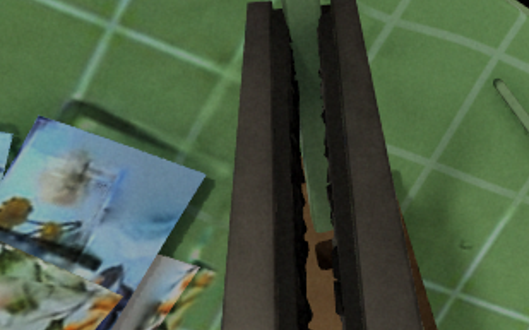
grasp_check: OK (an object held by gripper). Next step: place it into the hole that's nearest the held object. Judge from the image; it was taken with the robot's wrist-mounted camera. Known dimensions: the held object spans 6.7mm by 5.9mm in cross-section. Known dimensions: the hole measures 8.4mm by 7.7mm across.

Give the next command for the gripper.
Swing the object's back end 2.0° to the near side, pivoting on its leading end. Roll it 2.4° clockwise, as seen from its back end. Shift the object 2.8 mm to the far side. Then slide it straight in.

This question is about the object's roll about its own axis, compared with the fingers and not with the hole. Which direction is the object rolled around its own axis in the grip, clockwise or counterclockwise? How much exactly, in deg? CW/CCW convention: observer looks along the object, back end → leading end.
11.3° counterclockwise

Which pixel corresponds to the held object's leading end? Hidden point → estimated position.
(326, 220)

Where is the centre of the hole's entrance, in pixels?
(331, 253)

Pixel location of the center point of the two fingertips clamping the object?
(306, 45)

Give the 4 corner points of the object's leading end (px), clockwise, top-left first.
(309, 212), (336, 205), (342, 228), (315, 236)

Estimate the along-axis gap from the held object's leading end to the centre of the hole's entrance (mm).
31.2

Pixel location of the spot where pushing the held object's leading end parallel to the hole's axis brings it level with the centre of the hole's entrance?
(330, 264)

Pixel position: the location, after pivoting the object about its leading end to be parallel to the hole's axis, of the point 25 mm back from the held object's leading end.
(322, 176)

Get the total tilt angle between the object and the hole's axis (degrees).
2.1
